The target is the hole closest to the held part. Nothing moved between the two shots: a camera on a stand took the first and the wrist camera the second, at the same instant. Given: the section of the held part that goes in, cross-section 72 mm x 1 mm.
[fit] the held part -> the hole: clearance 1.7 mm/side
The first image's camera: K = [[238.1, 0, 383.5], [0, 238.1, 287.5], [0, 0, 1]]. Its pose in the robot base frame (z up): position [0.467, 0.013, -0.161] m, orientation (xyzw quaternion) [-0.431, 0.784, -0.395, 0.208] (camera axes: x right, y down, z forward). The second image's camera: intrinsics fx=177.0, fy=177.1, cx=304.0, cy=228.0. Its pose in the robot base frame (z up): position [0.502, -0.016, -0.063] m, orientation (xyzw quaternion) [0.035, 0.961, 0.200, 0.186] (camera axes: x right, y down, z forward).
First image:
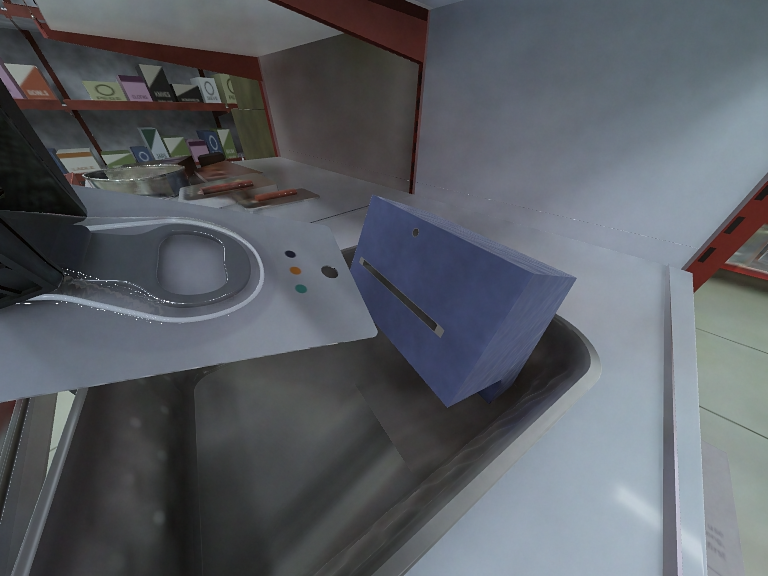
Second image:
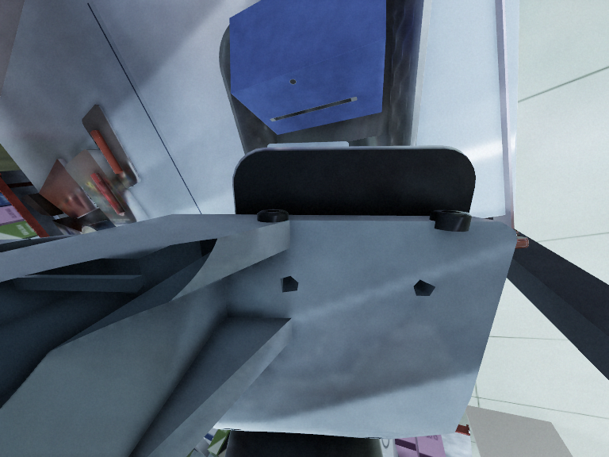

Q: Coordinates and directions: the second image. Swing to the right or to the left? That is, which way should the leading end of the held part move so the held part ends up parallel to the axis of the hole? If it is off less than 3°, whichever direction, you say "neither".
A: neither

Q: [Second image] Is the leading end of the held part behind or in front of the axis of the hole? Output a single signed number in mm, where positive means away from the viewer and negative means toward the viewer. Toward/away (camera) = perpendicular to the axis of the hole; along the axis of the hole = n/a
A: -10.7

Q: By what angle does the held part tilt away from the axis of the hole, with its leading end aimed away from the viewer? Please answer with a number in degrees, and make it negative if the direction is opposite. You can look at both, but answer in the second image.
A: 0

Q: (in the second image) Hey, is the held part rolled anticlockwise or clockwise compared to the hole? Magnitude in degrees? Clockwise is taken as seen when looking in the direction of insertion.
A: clockwise, 19°

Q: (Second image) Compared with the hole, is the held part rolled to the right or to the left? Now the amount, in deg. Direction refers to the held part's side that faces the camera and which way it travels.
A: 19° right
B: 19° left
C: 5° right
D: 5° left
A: A
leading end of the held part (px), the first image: (350, 272)
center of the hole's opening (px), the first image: (393, 289)
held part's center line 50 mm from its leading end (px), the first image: (230, 268)
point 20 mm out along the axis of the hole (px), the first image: (366, 289)
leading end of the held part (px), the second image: (307, 142)
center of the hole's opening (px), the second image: (309, 110)
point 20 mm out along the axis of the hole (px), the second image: (309, 132)
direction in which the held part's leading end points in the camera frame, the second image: [-0.01, -1.00, -0.04]
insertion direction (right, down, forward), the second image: [-0.01, -1.00, -0.03]
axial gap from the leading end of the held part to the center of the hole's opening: 34.5 mm
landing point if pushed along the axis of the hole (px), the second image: (307, 102)
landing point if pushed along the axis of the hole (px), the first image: (401, 275)
